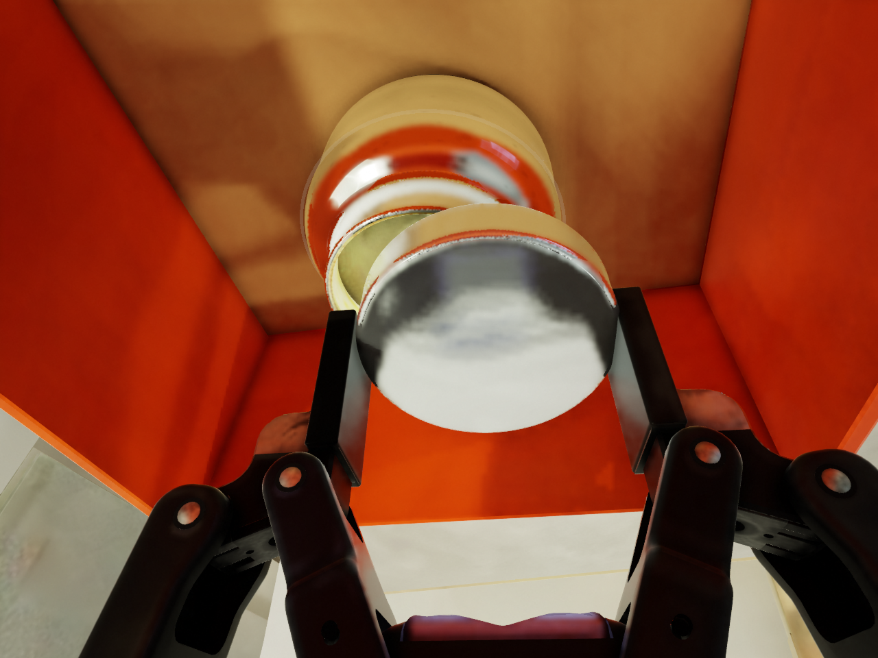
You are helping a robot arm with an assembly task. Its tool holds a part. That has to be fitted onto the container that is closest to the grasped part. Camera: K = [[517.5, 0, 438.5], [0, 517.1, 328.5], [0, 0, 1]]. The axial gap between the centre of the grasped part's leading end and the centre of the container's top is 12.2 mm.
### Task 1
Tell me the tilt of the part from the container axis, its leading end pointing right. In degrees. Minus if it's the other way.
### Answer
0
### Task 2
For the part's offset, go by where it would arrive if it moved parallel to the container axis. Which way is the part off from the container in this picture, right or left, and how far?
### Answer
Right, 15.7 mm
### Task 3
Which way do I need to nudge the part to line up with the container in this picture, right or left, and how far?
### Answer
Left, 15.7 mm
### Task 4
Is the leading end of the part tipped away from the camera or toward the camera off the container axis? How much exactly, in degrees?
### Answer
Away, 6°
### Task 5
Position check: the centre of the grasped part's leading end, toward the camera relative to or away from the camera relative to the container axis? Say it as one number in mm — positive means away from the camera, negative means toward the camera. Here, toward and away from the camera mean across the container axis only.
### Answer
-5.1
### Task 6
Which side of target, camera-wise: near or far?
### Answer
Near.
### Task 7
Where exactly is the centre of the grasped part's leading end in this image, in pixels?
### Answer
x=484, y=315
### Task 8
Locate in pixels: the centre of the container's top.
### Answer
x=427, y=297
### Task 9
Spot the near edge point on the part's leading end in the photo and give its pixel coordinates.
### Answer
x=493, y=201
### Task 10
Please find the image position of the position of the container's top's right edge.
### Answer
x=531, y=300
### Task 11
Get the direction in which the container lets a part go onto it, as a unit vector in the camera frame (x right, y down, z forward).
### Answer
[0.04, -0.71, 0.70]
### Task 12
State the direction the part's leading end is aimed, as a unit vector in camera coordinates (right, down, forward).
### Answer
[0.04, -0.63, 0.78]
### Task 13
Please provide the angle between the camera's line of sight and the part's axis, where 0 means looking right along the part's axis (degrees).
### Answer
38°
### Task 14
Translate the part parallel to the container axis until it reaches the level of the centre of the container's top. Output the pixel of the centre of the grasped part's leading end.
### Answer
x=483, y=285
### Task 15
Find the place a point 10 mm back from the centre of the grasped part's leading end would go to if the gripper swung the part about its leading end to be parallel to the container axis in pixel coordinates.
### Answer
x=485, y=343
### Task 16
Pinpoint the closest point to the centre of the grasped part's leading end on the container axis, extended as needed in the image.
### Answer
x=424, y=327
